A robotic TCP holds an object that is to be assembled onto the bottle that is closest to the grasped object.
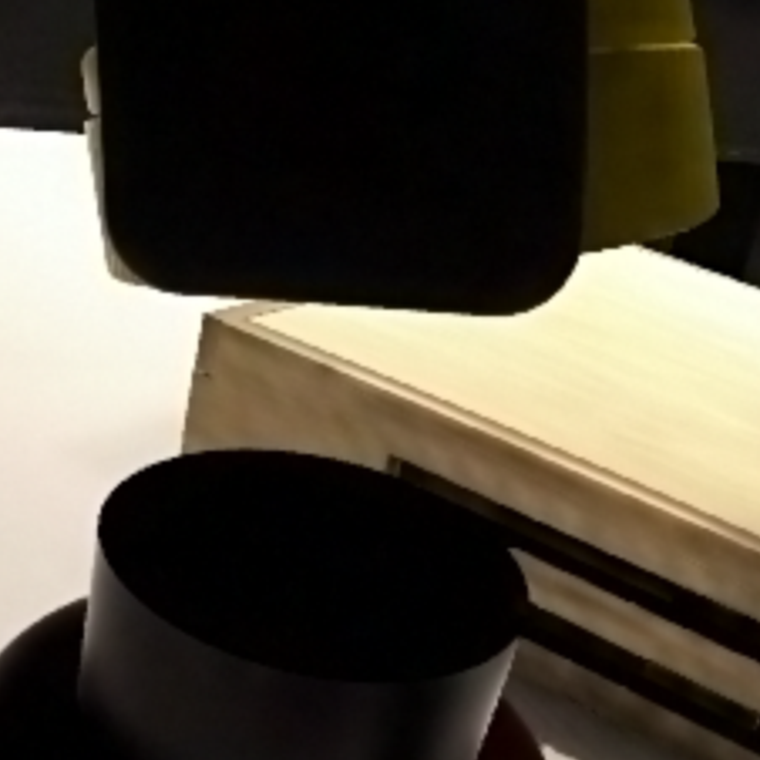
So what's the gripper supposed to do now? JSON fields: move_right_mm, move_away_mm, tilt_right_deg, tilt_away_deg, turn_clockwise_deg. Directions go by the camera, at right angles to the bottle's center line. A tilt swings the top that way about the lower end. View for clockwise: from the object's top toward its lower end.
{"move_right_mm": -1.6, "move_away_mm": -1.0, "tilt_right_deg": 18, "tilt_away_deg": -5, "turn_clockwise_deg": 0}

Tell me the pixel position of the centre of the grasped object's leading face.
(412, 228)

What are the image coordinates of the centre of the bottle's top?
(317, 547)

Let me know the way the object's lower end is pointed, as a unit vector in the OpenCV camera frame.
[0.15, 0.95, 0.27]

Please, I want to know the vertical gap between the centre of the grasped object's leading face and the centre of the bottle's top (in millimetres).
24.1 mm
